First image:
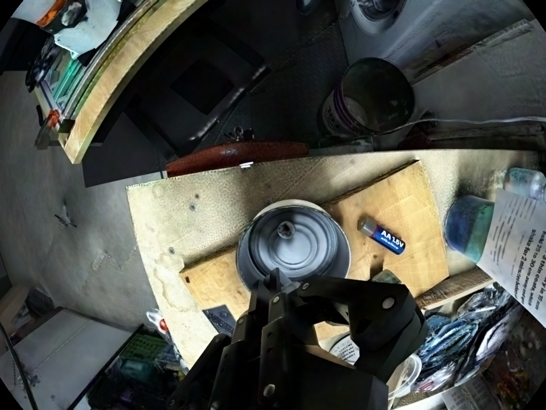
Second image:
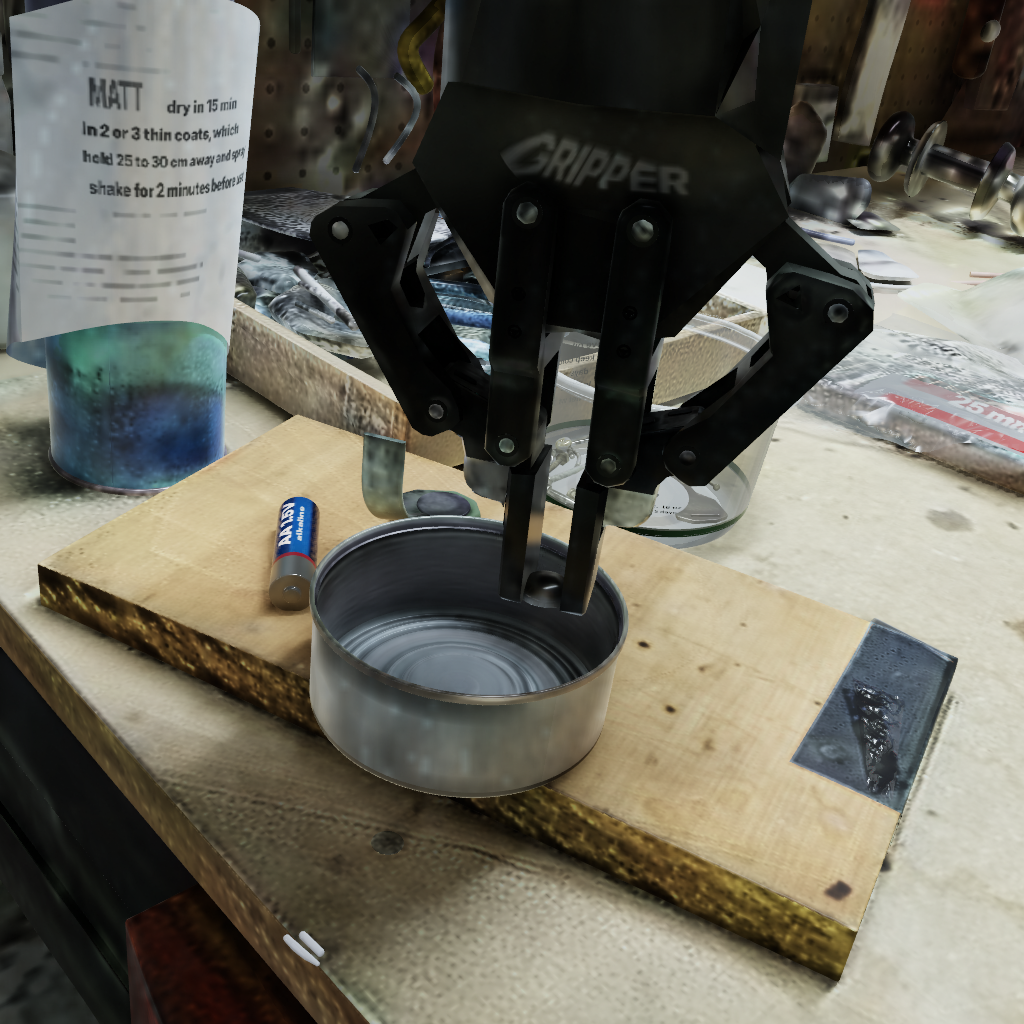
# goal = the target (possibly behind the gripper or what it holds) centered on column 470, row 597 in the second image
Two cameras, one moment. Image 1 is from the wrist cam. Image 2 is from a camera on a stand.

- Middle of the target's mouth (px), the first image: [293, 263]
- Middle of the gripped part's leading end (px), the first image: [273, 282]
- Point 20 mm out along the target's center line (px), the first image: [294, 276]
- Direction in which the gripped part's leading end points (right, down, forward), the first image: [0.00, -0.21, 0.98]
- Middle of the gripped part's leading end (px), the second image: [544, 594]
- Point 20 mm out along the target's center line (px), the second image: [479, 533]
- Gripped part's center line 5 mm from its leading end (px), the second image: [547, 578]
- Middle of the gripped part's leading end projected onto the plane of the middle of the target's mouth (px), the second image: [541, 613]
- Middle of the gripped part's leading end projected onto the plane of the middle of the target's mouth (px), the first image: [273, 278]
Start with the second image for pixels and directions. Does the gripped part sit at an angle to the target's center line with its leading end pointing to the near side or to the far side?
Near side
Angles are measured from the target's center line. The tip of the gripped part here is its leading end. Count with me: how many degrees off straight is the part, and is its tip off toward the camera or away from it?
3 degrees, toward the camera.
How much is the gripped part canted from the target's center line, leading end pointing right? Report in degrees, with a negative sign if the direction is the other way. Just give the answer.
+1
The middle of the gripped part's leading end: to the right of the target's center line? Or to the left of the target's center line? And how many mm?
Right, 19 mm
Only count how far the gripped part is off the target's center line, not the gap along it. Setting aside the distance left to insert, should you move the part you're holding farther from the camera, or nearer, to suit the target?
Farther
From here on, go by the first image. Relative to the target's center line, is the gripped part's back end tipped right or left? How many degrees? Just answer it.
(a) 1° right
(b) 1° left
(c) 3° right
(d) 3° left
c
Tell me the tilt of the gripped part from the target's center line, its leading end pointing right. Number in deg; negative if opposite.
-3
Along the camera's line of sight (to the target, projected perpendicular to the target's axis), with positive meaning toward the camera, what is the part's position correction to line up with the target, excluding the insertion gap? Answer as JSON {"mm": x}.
{"mm": 13}
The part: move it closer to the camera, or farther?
Closer
